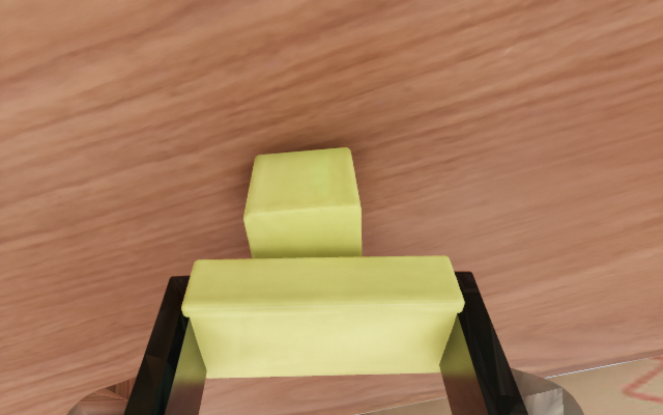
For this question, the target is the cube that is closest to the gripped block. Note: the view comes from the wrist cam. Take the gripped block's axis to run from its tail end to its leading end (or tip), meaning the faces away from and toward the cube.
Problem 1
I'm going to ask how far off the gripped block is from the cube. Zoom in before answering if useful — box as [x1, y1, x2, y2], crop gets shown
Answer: [160, 65, 510, 415]
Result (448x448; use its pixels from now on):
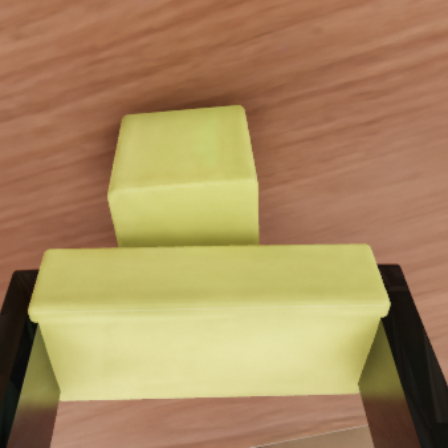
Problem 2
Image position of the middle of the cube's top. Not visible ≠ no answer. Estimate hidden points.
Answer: (189, 242)
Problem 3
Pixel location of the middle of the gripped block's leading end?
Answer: (208, 293)
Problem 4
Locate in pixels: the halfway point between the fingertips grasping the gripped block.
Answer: (208, 278)
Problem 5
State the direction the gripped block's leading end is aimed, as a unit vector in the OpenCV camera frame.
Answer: [-0.03, -0.64, 0.77]
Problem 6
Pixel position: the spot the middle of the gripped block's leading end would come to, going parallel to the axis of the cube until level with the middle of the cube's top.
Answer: (208, 269)
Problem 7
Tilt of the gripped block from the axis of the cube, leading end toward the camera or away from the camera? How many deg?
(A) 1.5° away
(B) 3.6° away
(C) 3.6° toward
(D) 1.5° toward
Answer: C
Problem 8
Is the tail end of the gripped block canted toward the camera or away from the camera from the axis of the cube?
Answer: away
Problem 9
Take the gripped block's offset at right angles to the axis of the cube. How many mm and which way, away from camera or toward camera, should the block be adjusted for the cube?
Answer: 7.7 mm toward the camera.
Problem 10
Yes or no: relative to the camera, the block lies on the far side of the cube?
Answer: Yes
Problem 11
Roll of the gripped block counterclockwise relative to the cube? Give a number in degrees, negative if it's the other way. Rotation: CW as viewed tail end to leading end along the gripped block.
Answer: -5.3
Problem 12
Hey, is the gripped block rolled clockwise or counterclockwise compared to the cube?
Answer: clockwise
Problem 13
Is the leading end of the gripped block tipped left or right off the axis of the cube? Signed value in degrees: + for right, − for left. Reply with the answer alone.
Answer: 0.3
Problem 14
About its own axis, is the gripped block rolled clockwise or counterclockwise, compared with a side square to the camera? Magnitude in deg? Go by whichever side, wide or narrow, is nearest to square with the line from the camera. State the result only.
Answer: clockwise, 1.0°
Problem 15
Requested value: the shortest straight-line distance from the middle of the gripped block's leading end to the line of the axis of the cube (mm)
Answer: 8.6 mm
